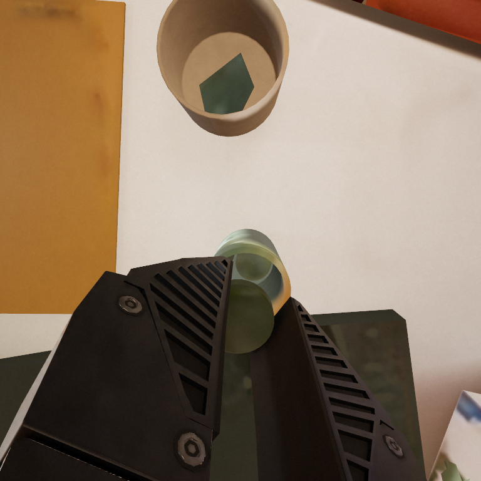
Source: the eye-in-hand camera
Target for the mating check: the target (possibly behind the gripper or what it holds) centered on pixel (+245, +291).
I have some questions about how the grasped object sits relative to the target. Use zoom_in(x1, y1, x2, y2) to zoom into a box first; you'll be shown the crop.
zoom_in(170, 210, 340, 380)
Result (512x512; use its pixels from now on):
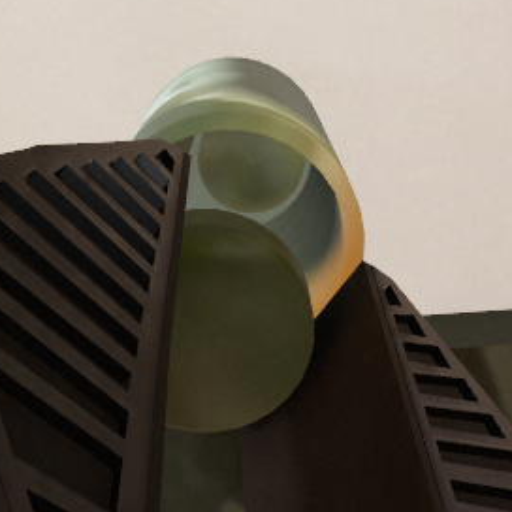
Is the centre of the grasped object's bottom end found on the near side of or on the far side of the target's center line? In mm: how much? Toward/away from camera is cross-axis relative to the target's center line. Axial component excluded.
Far side, 3 mm
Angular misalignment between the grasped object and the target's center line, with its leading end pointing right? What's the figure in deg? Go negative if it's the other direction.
0
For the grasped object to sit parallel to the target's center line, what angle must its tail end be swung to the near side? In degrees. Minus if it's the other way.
2
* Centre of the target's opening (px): (229, 245)
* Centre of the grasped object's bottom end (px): (205, 308)
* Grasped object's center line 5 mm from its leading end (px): (203, 325)
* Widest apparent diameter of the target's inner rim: 236 px
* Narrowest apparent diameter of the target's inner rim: 224 px
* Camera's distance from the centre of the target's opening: 13.3 cm
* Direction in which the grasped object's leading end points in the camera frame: [0.03, -0.18, 0.98]
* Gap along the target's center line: 16 mm
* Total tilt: 2 deg
